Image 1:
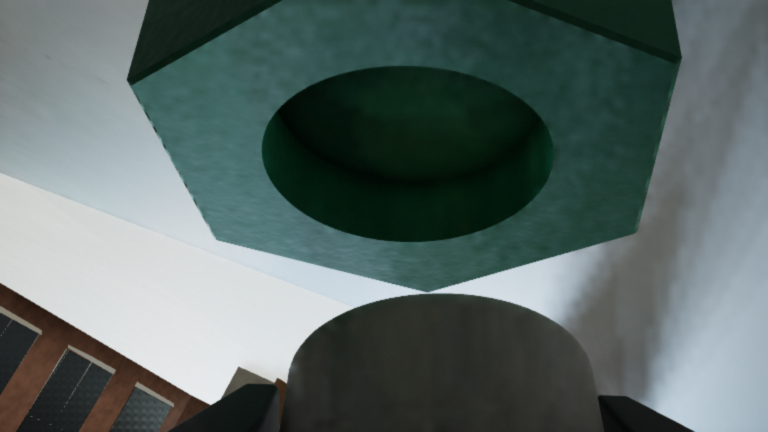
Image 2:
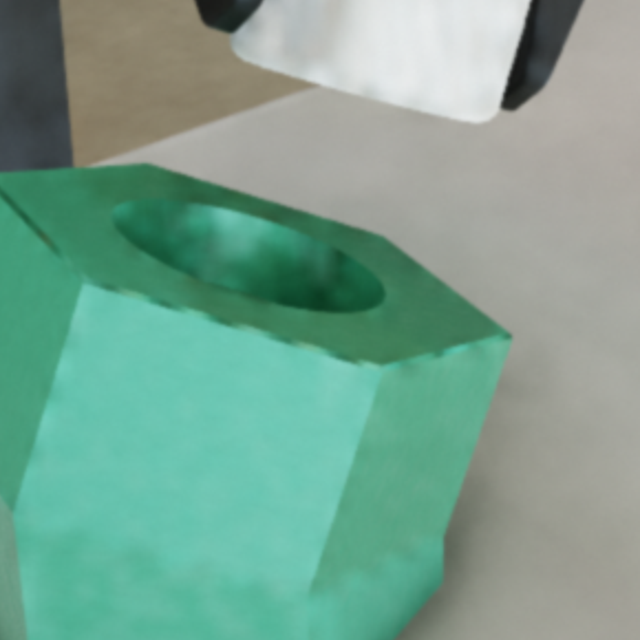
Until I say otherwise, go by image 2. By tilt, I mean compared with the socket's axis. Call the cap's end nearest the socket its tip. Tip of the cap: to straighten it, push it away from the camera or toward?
Away
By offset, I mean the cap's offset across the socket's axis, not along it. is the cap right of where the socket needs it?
yes
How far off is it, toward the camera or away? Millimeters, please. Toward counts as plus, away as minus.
+3.4 mm
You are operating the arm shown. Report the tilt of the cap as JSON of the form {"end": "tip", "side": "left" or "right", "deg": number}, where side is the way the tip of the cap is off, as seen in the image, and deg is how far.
{"end": "tip", "side": "right", "deg": 3}
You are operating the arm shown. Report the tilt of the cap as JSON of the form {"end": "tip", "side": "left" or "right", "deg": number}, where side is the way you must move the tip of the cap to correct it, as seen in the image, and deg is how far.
{"end": "tip", "side": "left", "deg": 3}
